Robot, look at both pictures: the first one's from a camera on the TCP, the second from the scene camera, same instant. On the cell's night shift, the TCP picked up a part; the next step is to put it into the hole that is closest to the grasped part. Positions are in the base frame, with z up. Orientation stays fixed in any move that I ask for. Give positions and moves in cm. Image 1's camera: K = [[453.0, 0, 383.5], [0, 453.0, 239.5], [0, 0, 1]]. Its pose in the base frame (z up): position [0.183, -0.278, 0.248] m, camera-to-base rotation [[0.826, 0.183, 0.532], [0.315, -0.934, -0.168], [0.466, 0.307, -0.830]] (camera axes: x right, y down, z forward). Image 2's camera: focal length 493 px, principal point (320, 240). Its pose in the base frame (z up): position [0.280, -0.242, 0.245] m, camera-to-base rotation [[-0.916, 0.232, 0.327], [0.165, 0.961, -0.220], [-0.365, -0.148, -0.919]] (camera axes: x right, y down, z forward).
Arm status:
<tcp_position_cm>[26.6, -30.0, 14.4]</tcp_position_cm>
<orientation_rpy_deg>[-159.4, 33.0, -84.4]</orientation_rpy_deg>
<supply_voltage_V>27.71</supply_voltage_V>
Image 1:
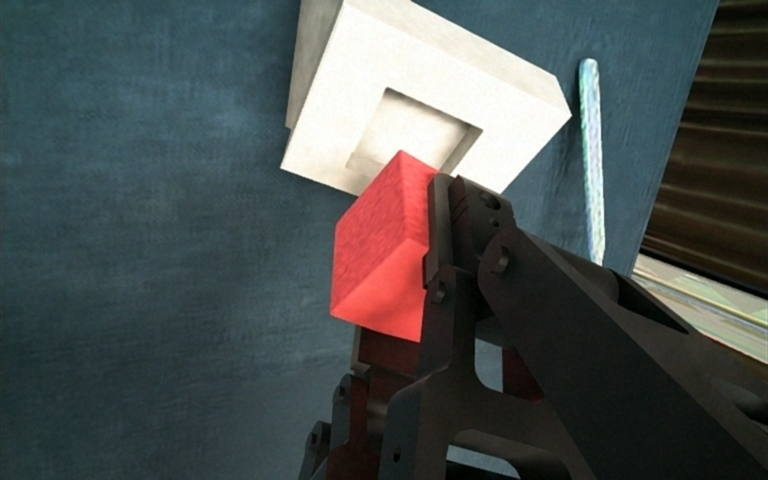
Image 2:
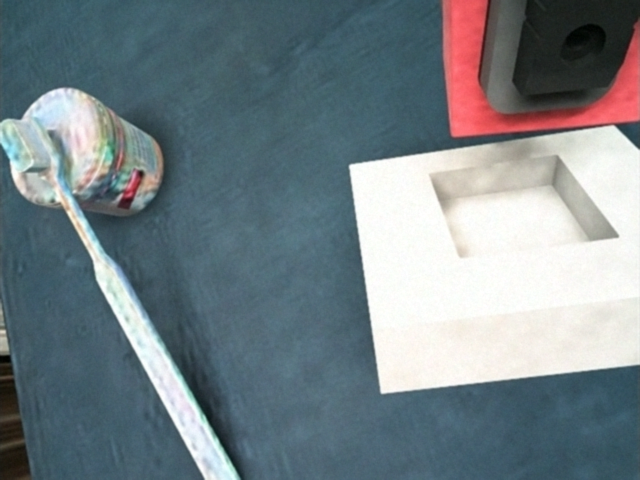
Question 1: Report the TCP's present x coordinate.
26.6
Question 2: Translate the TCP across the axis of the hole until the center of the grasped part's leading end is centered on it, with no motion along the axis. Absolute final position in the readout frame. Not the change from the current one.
[26.6, -30.0, 14.4]
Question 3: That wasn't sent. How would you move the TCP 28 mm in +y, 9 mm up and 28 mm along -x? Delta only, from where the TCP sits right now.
[-2.8, 2.8, 0.9]
